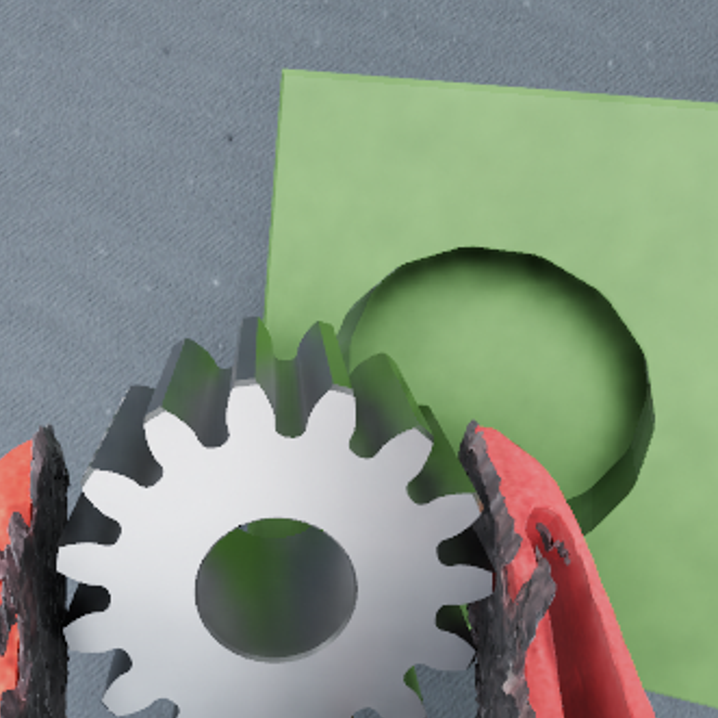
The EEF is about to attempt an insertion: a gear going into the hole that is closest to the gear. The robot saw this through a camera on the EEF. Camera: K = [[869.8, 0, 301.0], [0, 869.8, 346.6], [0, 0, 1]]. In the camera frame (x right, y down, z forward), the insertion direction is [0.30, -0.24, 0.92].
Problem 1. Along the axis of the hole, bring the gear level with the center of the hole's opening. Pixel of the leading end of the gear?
(317, 432)

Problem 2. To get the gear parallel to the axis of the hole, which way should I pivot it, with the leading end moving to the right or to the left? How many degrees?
right, 20°

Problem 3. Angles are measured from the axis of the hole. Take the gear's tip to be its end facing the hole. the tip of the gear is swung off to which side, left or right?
left

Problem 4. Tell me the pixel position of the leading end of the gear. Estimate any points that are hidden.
(274, 481)

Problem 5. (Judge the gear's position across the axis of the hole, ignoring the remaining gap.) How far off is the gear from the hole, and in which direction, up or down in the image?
6 mm down

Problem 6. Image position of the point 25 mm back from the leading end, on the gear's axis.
(276, 588)

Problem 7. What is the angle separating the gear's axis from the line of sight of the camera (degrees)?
24°

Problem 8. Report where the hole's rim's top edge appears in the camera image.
(487, 246)

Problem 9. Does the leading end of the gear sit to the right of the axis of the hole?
no

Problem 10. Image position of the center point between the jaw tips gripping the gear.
(274, 471)

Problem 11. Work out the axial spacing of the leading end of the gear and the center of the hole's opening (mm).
19 mm

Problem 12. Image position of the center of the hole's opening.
(478, 409)
